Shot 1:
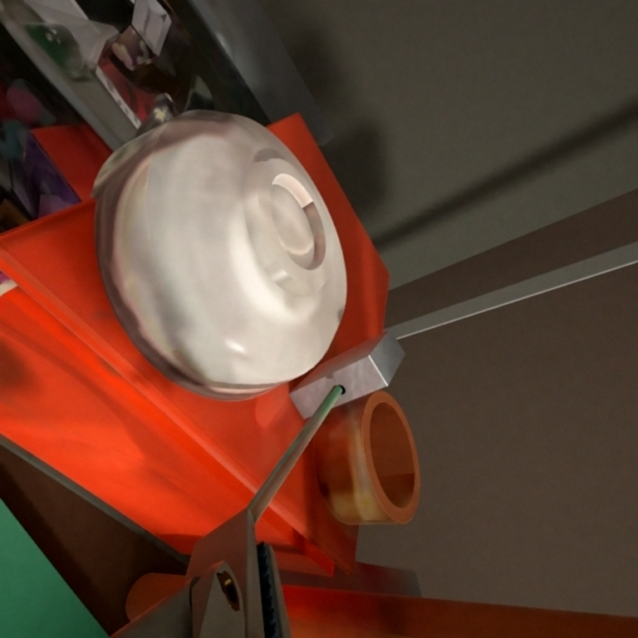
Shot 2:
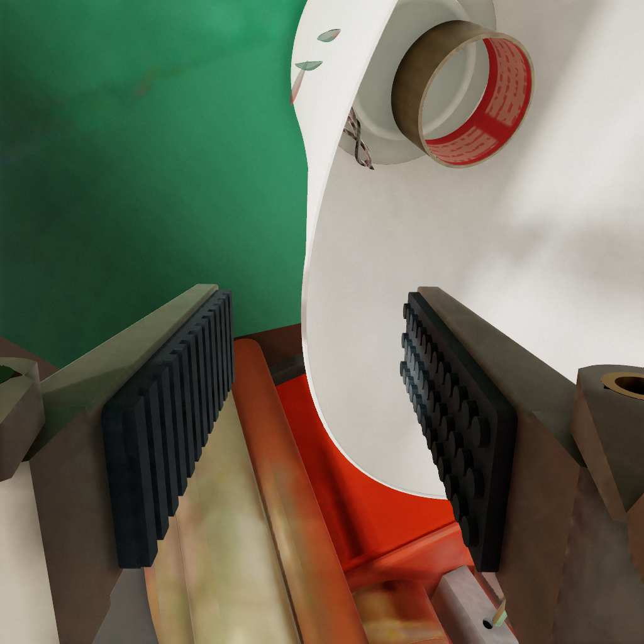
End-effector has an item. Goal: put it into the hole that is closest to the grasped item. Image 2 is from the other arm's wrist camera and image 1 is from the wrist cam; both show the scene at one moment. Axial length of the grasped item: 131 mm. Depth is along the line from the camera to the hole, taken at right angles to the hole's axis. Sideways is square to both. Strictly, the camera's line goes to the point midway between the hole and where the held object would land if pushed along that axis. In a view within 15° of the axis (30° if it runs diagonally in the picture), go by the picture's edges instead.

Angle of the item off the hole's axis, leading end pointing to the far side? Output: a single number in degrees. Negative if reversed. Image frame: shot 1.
-1.2

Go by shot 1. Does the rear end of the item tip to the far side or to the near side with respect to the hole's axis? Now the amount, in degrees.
far side, 1.2°

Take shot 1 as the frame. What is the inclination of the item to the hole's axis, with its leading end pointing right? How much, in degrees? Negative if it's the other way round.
-3.1

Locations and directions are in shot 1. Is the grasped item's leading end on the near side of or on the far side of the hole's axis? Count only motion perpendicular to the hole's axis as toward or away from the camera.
near side

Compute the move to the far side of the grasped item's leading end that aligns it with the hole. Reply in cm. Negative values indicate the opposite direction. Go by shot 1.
0.4
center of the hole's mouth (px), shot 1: (340, 389)
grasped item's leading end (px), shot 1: (337, 389)
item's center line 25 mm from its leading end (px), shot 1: (322, 411)
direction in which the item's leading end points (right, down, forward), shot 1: [0.40, -0.33, 0.85]
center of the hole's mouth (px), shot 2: (487, 623)
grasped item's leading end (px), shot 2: (496, 621)
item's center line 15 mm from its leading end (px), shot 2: (501, 613)
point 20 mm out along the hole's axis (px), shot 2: (495, 612)
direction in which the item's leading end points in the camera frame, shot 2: [-0.02, 0.76, 0.65]
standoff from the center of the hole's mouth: 0.7 cm
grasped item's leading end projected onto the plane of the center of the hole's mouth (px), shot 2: (493, 625)
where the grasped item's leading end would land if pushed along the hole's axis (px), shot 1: (341, 384)
